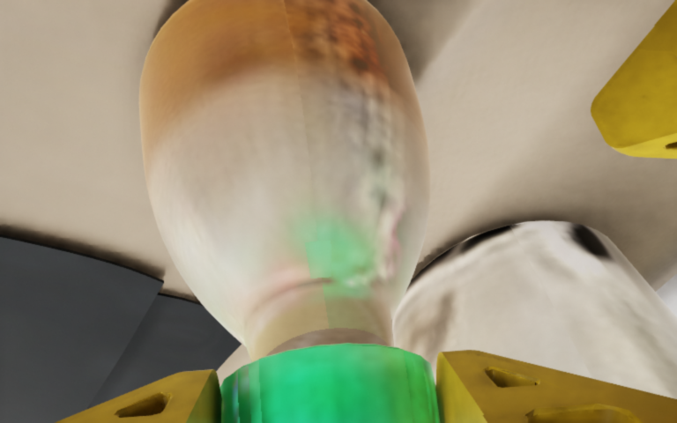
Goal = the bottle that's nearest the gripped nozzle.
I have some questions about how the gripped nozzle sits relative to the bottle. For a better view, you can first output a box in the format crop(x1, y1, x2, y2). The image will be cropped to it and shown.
crop(140, 110, 450, 420)
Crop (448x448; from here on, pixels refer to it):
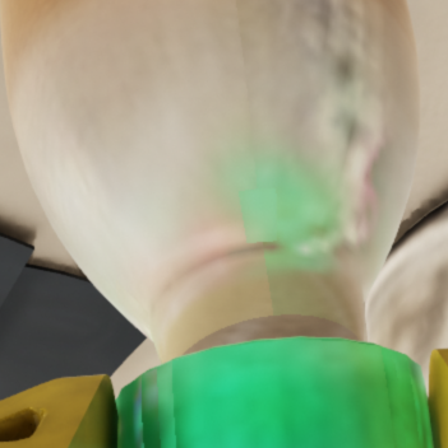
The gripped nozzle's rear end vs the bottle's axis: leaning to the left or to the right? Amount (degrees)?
Left, 5°
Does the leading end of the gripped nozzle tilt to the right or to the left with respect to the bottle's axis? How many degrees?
Right, 5°
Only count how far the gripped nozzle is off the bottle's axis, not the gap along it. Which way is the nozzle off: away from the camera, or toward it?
toward
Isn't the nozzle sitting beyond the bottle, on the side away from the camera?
No
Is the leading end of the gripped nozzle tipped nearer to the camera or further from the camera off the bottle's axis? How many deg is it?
Nearer, 12°
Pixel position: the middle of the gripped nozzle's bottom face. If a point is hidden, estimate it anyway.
(270, 389)
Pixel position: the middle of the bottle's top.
(267, 373)
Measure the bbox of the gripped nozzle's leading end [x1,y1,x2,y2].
[113, 332, 423, 434]
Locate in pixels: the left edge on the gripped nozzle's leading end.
(116, 406)
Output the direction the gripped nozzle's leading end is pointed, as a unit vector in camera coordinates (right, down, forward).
[-0.10, -0.85, 0.52]
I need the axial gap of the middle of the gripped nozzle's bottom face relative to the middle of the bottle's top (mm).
11 mm
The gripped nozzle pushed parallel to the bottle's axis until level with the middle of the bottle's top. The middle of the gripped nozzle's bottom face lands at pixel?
(255, 304)
